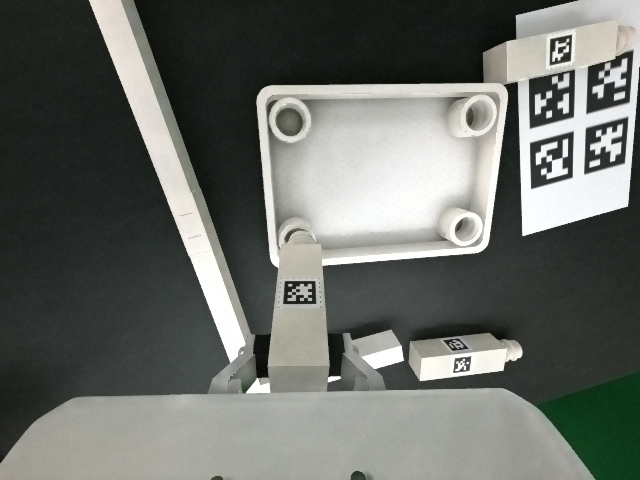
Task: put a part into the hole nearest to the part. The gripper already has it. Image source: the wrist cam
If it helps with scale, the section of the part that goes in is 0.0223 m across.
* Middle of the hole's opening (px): (297, 241)
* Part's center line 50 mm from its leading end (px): (300, 280)
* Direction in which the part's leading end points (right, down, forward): [-0.04, -0.58, 0.81]
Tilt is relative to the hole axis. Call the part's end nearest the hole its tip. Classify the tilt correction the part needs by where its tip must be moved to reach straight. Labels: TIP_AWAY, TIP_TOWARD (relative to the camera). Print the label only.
TIP_AWAY
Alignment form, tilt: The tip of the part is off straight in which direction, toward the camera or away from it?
The tip is off straight by 18° toward the camera.
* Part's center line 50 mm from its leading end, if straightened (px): (306, 260)
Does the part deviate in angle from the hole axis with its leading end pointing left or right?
Right
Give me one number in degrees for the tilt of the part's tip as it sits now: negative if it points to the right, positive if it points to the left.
-9°
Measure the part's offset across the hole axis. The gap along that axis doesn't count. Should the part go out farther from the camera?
Yes
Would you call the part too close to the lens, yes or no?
Yes
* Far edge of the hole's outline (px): (301, 254)
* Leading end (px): (301, 239)
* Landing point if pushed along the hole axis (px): (300, 237)
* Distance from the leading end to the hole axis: 4.6 mm
